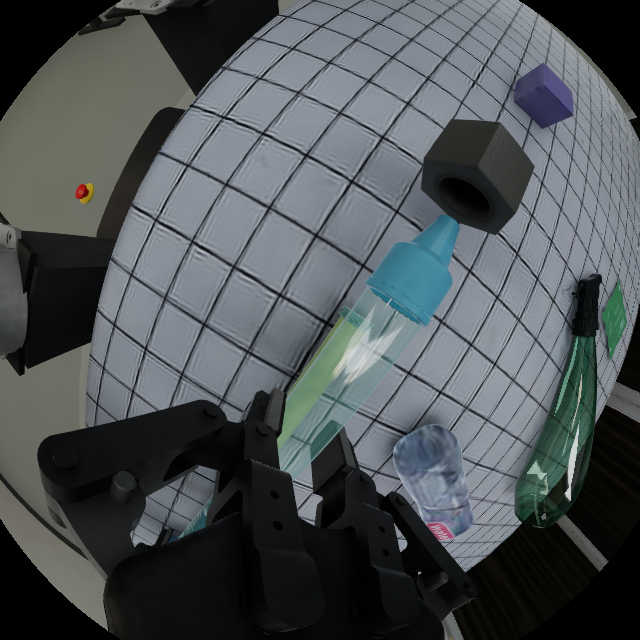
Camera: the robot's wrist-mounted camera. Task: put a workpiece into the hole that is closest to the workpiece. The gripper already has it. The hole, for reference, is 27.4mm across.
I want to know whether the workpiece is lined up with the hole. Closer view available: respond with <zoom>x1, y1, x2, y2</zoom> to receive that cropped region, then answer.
<zoom>380, 140, 630, 390</zoom>
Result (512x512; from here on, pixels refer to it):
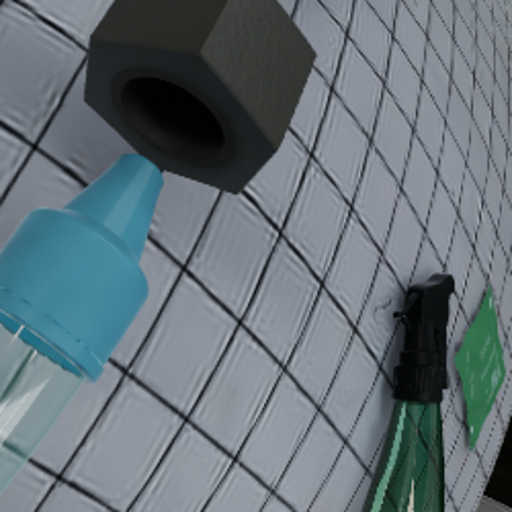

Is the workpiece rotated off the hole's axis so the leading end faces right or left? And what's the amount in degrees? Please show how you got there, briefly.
Leading end at (143,167)
50 mm back along its center line: (24,347)
If it were straight, that would be at (27,349)
The difference has a component of 3.0 px left
At about 4.72 px/mm, that's 3.0 / 4.72 = 0.6 mm
Its rear end leans asin(0.6 / 50) = 1° that way, so its leading end points right
=> 1 degree right

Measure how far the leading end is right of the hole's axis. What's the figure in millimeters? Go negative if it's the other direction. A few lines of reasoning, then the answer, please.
Leading end at (143,167), hole at (171,120)
Gap along the axis ≈ 14.4 mm
Pushed straight in, it lands at (169,123)
Its miss has a component of 0.3 px left
Scale that way ≈ 4.31 px/mm
Offset = 0.3 / 4.31 = 0.1 mm
=> -0.1
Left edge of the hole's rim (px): (121,89)
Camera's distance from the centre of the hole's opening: 13.3 cm
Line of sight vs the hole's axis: 57 degrees
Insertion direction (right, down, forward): [0.56, -0.82, -0.12]
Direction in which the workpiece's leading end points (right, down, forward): [0.57, -0.81, -0.12]
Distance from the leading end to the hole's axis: 1.9 mm
